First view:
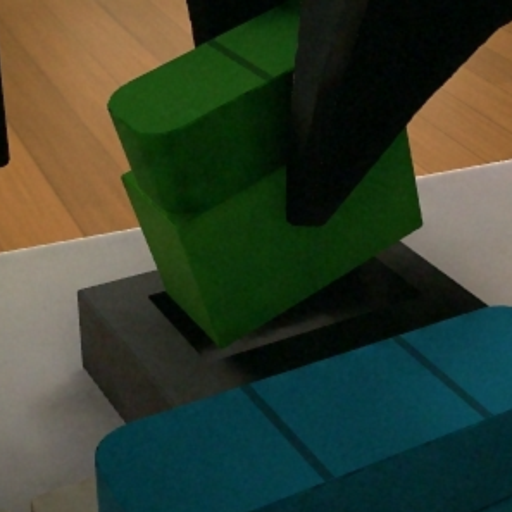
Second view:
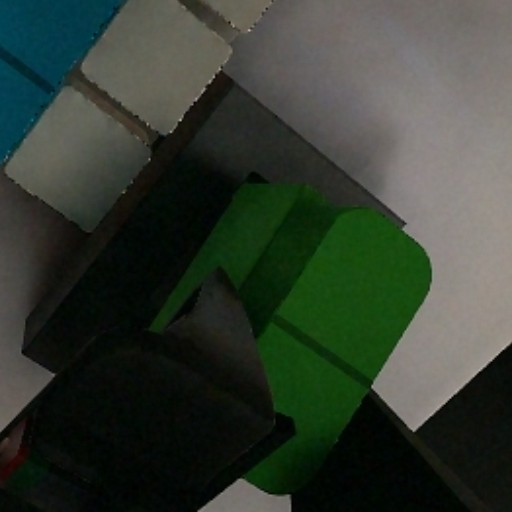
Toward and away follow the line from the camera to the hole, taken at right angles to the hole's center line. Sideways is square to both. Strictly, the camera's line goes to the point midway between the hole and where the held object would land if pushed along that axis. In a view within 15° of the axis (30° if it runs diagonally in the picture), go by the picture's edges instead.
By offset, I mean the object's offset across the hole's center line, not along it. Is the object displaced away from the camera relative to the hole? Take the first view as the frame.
No

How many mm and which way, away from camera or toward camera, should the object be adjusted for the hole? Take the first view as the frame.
2.0 mm away from the camera.

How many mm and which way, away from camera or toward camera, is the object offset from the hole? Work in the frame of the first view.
2.0 mm toward the camera.

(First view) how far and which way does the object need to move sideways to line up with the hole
1.4 mm left

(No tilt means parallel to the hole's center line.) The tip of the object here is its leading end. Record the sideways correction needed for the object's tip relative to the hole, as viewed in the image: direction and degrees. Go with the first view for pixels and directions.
Left, 15°

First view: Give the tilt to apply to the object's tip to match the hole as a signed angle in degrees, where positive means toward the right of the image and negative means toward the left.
-15°

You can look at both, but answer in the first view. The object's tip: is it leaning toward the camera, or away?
away
